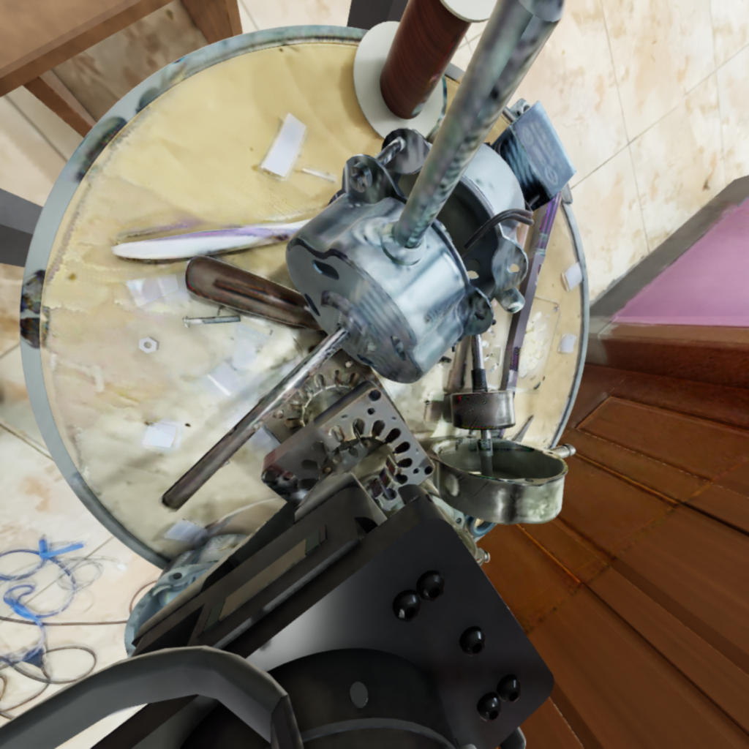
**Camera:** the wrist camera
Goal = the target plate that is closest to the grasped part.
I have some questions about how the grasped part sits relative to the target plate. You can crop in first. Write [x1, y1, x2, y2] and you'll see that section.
[220, 290, 490, 560]
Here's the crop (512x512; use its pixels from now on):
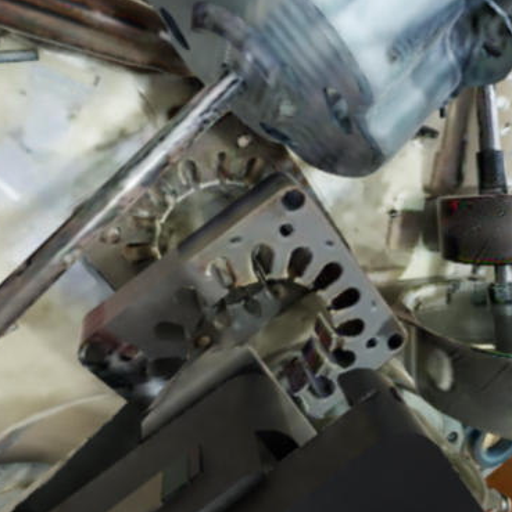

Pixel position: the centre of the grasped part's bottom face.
(252,321)

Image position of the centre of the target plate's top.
(222,244)

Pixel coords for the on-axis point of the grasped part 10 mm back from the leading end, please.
(260,341)

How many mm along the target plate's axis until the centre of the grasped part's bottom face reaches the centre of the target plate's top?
21 mm

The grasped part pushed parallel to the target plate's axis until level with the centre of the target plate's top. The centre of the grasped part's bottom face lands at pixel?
(239,291)

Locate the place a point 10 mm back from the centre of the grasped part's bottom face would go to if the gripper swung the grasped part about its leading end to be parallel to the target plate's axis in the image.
(260,339)

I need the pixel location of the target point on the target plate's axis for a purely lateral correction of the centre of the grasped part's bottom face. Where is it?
(234,270)

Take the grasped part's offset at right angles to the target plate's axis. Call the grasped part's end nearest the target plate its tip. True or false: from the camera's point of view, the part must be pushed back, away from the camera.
False

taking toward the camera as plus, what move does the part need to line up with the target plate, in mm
+19 mm

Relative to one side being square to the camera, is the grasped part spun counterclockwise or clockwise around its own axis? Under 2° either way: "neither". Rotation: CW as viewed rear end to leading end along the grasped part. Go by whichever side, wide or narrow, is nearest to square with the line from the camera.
counterclockwise

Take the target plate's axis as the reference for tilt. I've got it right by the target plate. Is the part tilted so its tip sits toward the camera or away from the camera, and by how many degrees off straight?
Tip toward the camera, 5°

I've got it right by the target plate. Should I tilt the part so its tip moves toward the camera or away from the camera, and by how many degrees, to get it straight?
Tip away from the camera, 5°

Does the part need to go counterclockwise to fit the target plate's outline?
No

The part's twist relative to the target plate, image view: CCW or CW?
CCW
